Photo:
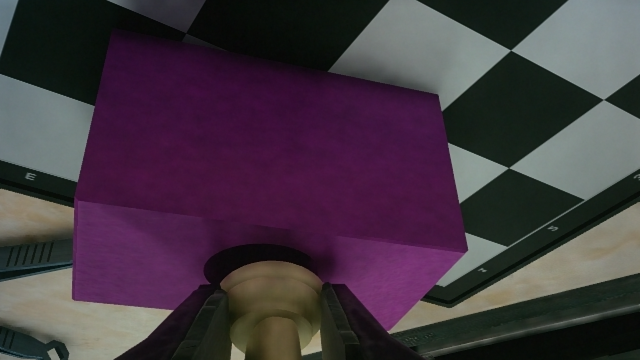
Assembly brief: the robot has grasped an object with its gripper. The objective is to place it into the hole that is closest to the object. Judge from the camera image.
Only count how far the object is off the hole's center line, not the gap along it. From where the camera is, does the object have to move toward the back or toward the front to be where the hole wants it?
front
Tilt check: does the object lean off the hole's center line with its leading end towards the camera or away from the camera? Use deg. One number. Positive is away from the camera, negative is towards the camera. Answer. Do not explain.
12
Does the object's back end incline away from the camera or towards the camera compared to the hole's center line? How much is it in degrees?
towards, 12 deg
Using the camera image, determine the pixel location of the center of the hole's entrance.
(261, 272)
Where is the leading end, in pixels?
(271, 295)
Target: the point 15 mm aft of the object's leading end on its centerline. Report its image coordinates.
(271, 352)
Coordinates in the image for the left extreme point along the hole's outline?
(203, 272)
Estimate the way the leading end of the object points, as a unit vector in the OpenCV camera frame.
[-0.05, -0.66, 0.75]
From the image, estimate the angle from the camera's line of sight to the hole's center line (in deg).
62 deg
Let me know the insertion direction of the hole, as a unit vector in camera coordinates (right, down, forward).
[-0.03, -0.81, 0.59]
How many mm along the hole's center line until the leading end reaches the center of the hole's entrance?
5.0 mm
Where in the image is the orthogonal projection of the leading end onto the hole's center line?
(260, 292)
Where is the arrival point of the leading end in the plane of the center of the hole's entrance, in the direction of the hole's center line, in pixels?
(271, 276)
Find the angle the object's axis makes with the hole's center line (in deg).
12 deg
